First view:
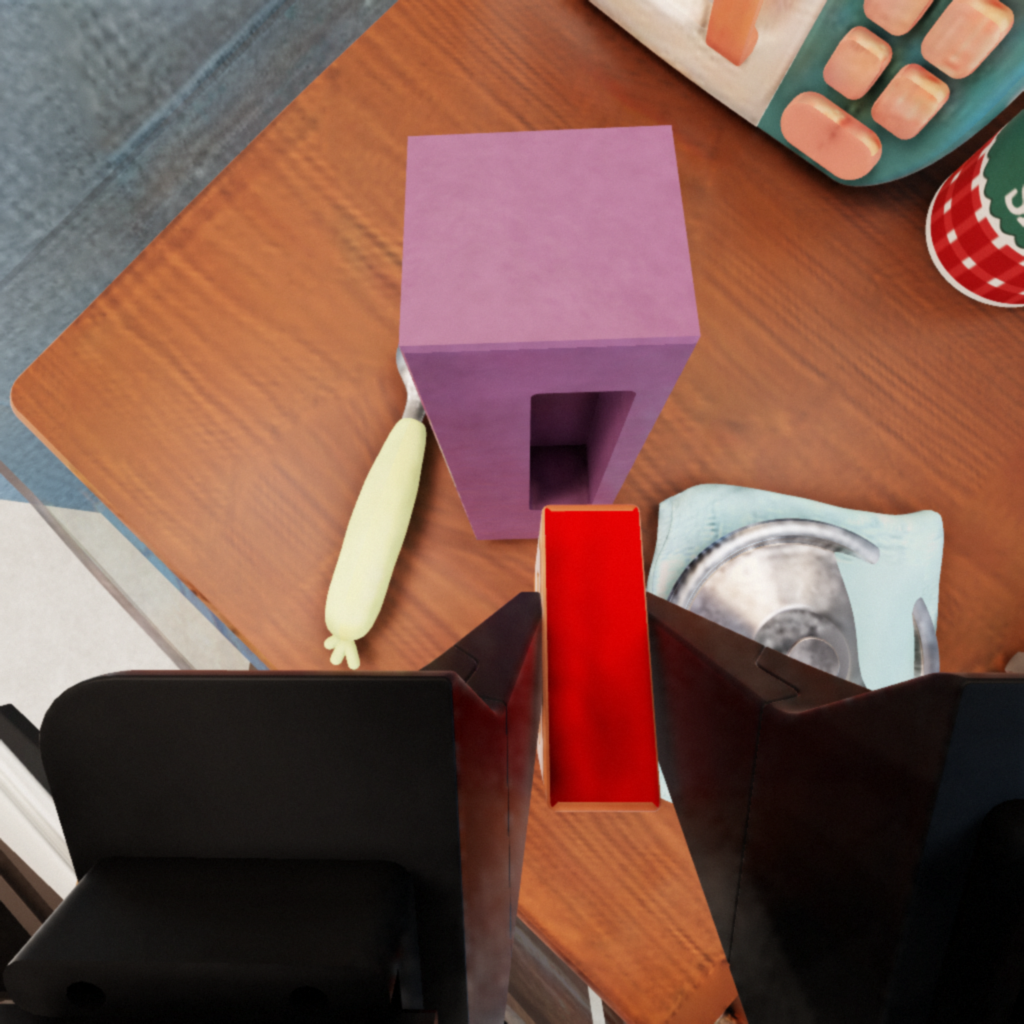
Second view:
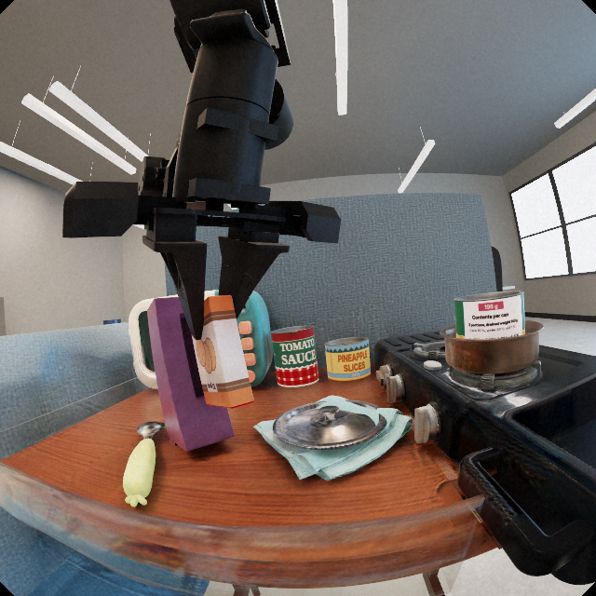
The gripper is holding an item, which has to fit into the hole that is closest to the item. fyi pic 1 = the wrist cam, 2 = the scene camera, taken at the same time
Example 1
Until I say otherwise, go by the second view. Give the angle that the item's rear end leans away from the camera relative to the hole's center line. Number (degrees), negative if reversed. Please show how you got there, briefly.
If it were straight, the item would be seen about 21° from end-on
It's seen about 19° from end-on
Its rear end leans 21 - 19 = 2° nearer to the camera, so its leading end points further from the camera
So: -2
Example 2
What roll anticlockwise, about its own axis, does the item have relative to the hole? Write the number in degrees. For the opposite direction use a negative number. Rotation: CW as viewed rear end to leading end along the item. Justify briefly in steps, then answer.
Across its leading end, its midline runs from (198, 313) to (216, 403)
Matched to the hole, that would run from (197, 313) to (216, 403)
So it's rolled about 1° clockwise
So: -1
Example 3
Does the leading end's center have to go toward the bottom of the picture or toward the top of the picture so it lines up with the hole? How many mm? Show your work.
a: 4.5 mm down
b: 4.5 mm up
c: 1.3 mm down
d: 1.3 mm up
Leading end at (206, 358), hole at (197, 354)
Gap along the axis ≈ 19.1 mm
Pushed straight in, it lands at (198, 360)
Its miss has a component of 5.4 px toward the bottom of the picture
Scale that way ≈ 1.2 px/mm
Offset = 5.4 / 1.2 = 4.5 mm
So: b
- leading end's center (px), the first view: (572, 548)
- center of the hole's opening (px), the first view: (568, 466)
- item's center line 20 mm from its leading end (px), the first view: (575, 633)
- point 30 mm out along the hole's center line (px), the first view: (575, 591)
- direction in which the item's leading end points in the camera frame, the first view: [0.00, -0.96, 0.29]
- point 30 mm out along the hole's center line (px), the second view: (209, 350)
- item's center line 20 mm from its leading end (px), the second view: (215, 355)
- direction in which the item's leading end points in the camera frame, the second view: [-0.59, 0.29, 0.75]
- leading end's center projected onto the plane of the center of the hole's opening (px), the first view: (568, 473)
